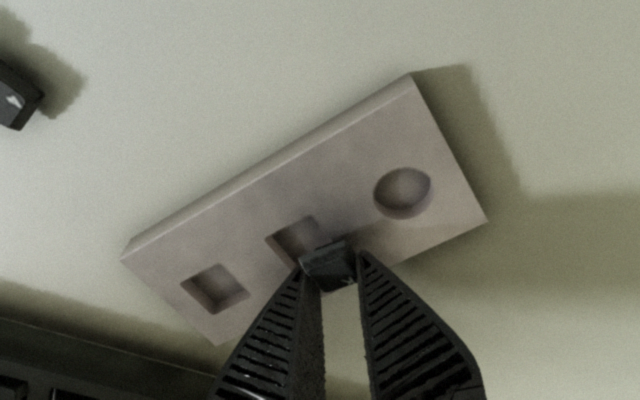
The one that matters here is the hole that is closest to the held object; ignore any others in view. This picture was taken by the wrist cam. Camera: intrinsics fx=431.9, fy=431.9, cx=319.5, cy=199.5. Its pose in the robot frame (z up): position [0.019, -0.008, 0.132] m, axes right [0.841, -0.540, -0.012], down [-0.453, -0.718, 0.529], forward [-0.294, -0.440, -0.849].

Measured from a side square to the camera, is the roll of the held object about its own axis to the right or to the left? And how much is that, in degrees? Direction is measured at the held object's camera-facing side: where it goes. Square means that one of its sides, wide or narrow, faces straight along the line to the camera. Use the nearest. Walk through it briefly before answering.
Across its leading end, its midline runs from [320, 258] to [346, 248]
Square to the camera, that would run from [319, 253] to [348, 253]
So it's rolled about 27° to the left
Answer: left, 27°
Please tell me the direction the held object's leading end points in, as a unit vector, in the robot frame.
[0.08, 0.12, -0.99]
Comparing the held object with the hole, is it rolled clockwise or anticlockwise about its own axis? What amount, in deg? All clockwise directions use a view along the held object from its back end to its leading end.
clockwise, 4°
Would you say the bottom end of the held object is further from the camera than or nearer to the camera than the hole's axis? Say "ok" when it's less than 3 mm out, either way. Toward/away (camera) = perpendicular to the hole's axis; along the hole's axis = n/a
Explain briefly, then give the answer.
Leading end at [333, 253], hole at [302, 245]
Gap along the axis ≈ 3.1 mm
Pushed straight in, it lands at [333, 247]
Its miss has a component of 1.0 px further from the camera
Scale that way ≈ 2.27 px/mm
Offset = 1.0 / 2.27 = 0.4 mm
Answer: ok
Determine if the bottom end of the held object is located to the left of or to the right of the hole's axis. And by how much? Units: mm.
right, 10.8 mm
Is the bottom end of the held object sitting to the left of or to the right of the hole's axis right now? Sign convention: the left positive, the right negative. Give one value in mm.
-10.8
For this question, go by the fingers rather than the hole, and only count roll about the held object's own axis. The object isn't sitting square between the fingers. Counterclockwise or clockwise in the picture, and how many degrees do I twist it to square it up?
Clockwise, 9°
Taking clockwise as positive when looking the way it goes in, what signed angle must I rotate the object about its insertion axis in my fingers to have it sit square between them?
9°
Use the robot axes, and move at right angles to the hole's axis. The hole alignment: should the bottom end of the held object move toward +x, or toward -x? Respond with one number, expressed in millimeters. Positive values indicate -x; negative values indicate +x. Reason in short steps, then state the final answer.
Move to the right ≈ -10.8 mm, along [0.83, -0.56, 0.00]
Move further from the camera ≈ -0.4 mm, along [-0.56, -0.83, 0.00]
x: -10.8 × 0.83 + -0.4 × -0.56 = -8.7 mm
Answer: +8.7
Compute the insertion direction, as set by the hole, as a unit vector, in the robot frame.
[0.00, 0.00, -1.00]
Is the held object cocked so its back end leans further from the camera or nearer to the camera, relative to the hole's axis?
further
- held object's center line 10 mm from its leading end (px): [333, 276]
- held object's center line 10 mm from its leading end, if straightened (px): [334, 272]
